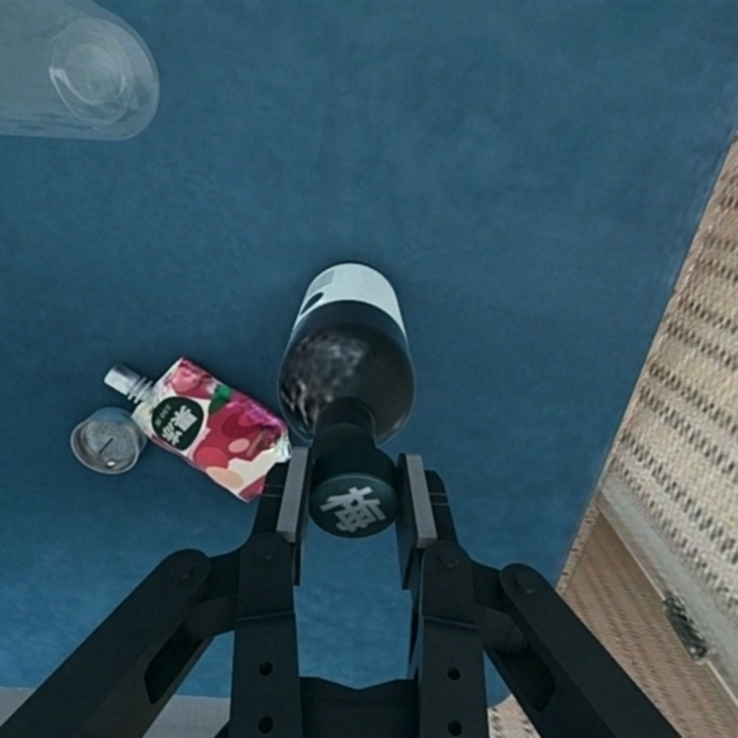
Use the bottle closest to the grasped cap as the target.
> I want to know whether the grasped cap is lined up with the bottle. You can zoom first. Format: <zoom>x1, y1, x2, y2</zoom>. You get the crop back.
<zoom>270, 360, 430, 520</zoom>
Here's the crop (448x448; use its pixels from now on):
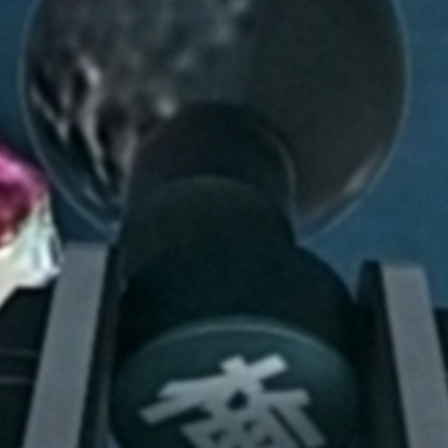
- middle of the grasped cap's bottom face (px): [236, 324]
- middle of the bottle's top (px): [207, 253]
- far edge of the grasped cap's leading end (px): [232, 409]
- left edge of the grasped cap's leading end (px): [114, 322]
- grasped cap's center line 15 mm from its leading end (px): [236, 419]
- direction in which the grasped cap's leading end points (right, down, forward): [-0.03, -0.52, 0.86]
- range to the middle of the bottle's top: 17.6 cm
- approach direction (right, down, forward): [-0.02, -0.42, 0.91]
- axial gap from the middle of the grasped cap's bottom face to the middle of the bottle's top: 14 mm
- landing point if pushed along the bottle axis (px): [237, 256]
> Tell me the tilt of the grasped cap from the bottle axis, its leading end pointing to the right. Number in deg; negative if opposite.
-0.8
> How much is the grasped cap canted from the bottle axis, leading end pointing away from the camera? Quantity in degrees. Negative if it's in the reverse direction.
-6.2
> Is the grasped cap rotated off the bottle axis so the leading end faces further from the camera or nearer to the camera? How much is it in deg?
nearer, 6.2°
